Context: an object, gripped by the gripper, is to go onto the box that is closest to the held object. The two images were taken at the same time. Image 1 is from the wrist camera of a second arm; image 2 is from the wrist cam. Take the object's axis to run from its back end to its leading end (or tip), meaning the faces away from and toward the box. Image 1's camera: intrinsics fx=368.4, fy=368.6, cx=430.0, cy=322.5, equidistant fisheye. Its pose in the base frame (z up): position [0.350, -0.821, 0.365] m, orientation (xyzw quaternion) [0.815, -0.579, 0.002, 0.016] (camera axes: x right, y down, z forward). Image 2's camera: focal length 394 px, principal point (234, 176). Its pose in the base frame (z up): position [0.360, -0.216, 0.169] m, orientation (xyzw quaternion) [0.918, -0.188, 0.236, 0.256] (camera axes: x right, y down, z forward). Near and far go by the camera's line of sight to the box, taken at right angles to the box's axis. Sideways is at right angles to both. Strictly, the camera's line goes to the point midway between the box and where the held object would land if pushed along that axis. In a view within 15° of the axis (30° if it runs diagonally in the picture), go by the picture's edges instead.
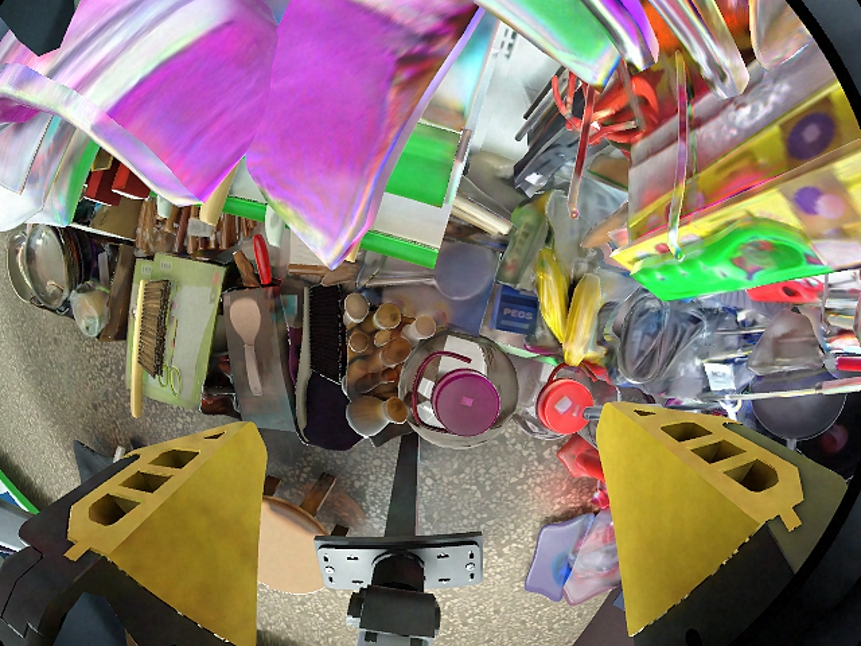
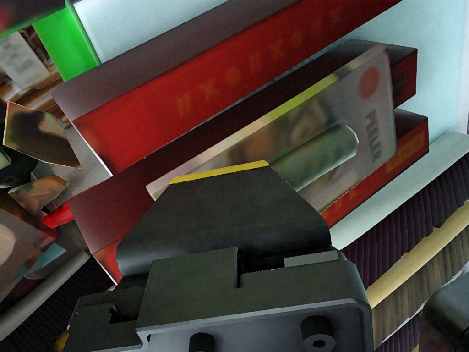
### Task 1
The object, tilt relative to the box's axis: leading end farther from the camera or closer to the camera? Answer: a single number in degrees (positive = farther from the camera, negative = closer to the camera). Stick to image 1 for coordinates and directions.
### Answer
0

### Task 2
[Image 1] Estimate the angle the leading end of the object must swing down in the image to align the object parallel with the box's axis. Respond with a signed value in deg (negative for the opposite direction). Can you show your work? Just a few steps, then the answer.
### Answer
Leading end at (110, 127)
10 mm back along its center line: (105, 124)
If it were straight, that would be at (105, 124)
The difference has a component of 0.1 px down in the image
At about 0.74 px/mm, that's 0.1 / 0.74 = 0.1 mm
Its back end leans asin(0.1 / 10) = 1° that way, so its leading end points up in the image
Answer: 1

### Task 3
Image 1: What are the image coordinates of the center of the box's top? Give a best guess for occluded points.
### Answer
(114, 128)

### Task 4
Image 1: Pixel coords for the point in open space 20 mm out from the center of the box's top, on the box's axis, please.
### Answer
(106, 123)

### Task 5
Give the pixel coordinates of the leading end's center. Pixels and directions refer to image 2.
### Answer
(293, 162)

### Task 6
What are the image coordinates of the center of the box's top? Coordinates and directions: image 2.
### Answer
(286, 158)

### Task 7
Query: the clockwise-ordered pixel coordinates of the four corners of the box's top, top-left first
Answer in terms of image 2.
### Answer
(92, 254), (417, 47), (418, 93), (124, 296)

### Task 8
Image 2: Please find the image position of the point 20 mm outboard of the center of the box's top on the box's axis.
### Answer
(312, 173)

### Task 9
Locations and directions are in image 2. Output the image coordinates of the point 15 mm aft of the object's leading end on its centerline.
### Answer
(313, 173)

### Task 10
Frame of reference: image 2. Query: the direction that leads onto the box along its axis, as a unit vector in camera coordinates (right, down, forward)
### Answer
[-0.53, -0.38, 0.76]

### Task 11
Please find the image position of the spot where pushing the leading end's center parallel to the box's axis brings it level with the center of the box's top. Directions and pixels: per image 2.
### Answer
(283, 157)

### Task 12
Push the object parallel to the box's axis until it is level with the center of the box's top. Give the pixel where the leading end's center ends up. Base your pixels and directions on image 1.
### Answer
(113, 129)

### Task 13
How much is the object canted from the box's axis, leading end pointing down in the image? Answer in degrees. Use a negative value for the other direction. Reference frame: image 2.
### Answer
0
